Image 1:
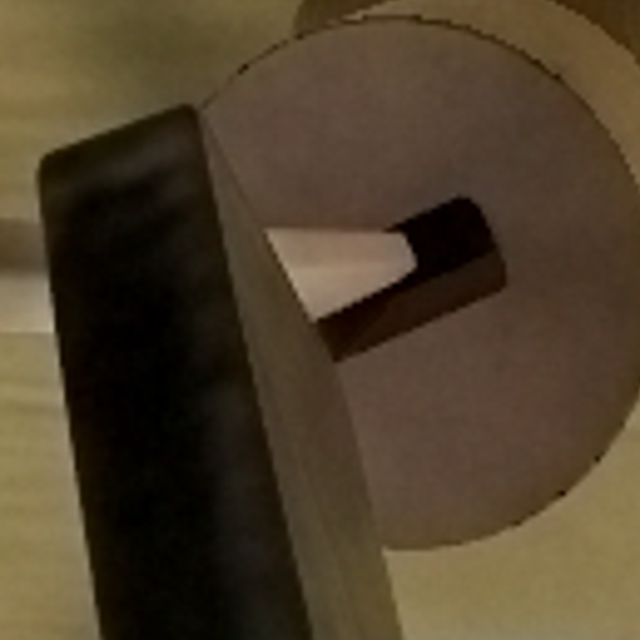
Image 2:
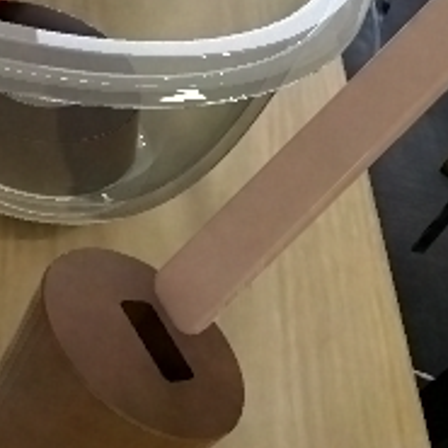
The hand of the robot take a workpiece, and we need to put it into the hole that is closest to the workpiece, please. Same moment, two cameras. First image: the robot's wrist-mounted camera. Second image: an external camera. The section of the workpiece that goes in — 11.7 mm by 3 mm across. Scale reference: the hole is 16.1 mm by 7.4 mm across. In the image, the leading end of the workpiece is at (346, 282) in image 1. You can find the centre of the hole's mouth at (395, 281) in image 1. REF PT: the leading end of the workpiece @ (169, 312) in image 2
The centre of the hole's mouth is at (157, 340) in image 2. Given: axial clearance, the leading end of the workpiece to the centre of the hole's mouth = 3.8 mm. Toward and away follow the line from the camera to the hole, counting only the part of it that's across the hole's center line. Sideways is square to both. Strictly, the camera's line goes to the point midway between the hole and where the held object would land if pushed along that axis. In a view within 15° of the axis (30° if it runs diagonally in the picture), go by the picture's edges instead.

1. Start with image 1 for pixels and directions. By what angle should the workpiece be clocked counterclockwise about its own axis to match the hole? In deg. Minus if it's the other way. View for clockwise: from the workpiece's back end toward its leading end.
-1.9
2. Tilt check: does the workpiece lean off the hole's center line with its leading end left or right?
right
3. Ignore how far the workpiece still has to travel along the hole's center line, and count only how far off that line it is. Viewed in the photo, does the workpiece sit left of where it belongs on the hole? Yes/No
Yes
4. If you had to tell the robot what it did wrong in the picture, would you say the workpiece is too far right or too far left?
I'd say it's too far left.
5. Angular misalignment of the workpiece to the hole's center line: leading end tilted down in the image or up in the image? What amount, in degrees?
down, 9.1°
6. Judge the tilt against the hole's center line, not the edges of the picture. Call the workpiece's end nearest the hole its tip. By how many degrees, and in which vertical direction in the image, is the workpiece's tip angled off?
9.1° down
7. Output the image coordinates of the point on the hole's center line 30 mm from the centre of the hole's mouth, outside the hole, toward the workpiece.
(318, 358)
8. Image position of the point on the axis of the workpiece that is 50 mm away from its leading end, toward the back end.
(138, 280)
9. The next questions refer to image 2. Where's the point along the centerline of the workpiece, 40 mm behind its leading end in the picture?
(392, 91)
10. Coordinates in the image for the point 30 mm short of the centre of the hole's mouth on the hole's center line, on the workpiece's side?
(287, 184)
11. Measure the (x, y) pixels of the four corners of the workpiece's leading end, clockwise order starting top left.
(147, 283), (157, 286), (190, 340), (181, 339)
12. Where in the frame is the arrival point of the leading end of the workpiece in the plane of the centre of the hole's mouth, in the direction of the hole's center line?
(156, 327)
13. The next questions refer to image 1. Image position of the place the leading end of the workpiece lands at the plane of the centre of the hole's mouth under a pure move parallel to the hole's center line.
(355, 274)
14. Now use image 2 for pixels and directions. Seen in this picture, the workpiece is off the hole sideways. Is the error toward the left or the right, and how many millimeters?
Toward the left, 1 mm
